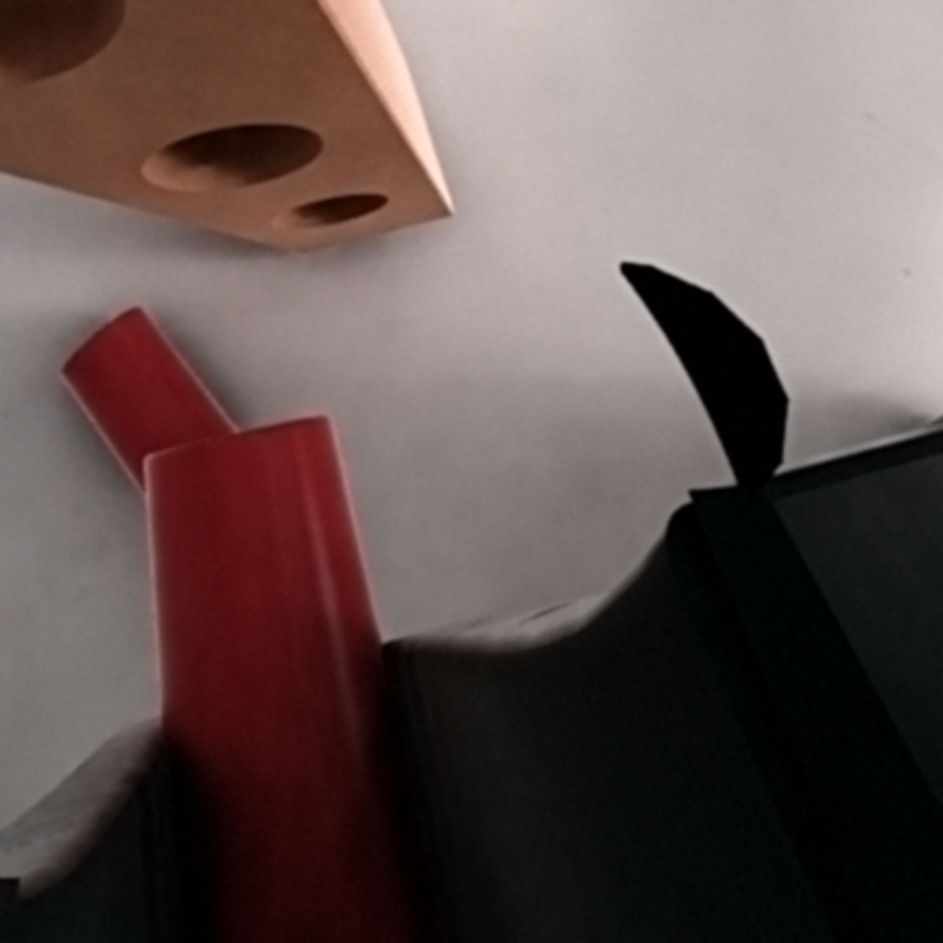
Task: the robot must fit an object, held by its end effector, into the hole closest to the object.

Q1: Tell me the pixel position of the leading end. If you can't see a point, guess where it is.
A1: (239, 434)

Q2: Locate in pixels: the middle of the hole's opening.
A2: (235, 161)

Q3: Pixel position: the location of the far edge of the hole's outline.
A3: (236, 188)

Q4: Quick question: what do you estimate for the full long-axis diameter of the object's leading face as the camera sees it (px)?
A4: 190 px

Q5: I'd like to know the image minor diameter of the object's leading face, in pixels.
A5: 3 px

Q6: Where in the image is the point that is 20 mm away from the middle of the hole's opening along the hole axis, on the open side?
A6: (257, 307)

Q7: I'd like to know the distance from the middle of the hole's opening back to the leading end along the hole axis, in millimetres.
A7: 34 mm

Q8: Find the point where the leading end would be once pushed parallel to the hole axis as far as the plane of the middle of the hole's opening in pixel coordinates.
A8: (207, 181)

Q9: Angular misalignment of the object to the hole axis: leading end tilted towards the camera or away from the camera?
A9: Away

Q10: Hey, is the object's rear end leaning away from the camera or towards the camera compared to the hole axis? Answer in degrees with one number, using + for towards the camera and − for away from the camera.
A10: 7

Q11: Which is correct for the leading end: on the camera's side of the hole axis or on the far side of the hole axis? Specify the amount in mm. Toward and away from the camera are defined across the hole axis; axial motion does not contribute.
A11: Far side, 7 mm

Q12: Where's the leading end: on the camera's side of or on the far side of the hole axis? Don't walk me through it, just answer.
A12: Far side

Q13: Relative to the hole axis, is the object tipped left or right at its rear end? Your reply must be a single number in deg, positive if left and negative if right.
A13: -1

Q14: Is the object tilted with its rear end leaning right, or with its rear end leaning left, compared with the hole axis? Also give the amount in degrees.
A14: Right, 1 degree

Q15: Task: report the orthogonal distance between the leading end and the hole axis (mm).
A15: 8 mm
